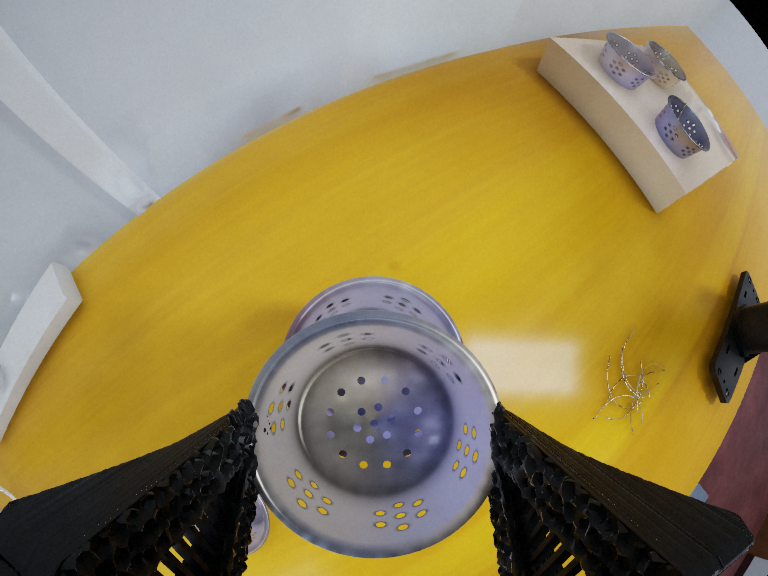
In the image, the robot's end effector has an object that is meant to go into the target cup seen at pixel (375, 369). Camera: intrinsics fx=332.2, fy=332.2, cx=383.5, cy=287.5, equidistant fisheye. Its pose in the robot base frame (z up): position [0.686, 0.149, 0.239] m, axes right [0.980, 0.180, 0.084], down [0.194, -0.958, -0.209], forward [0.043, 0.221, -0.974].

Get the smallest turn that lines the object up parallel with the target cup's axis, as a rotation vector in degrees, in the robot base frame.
[1, 4, 0]

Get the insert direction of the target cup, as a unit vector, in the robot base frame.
[0.00, 0.00, -1.00]

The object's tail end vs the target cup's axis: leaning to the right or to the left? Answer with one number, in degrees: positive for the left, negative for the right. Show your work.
Leading end at (374, 423)
30 mm back along its center line: (373, 440)
If it were straight, that would be at (380, 443)
The difference has a component of 6.8 px to the left
At about 3.5 px/mm, that's 6.8 / 3.5 = 1.9 mm
Its tail end leans asin(1.9 / 30) = 4° that way, so its leading end points to the right
Answer: 4

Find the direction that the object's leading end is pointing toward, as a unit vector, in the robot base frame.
[0.07, -0.01, -1.00]

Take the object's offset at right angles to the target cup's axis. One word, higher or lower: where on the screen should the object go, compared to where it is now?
higher

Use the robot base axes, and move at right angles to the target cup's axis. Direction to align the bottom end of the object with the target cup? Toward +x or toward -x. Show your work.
Move to the right ≈ 0.7 mm, along [0.98, 0.18, 0.00]
Move toward the bottom of the picture ≈ -20.5 mm, along [0.18, -0.98, 0.00]
x: 0.7 × 0.98 + -20.5 × 0.18 = -3.0 mm
Answer: -x

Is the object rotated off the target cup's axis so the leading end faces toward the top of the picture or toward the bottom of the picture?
down

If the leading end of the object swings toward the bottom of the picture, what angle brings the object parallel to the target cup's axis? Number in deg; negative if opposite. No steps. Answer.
-2

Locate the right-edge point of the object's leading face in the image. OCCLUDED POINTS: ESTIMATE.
(452, 421)

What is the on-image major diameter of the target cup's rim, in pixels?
173 px

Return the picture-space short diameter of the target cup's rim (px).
169 px

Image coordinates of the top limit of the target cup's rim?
(375, 282)

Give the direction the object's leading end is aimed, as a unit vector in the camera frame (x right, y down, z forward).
[-0.02, 0.24, 0.97]

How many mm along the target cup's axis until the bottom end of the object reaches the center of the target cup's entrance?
Can't tell exactly from nearly end-on: probably 0 to 11 mm. A look from the side would help.

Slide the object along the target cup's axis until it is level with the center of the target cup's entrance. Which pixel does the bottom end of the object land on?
(373, 421)

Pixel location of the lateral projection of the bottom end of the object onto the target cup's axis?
(376, 369)

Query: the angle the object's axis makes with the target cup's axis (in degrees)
4°
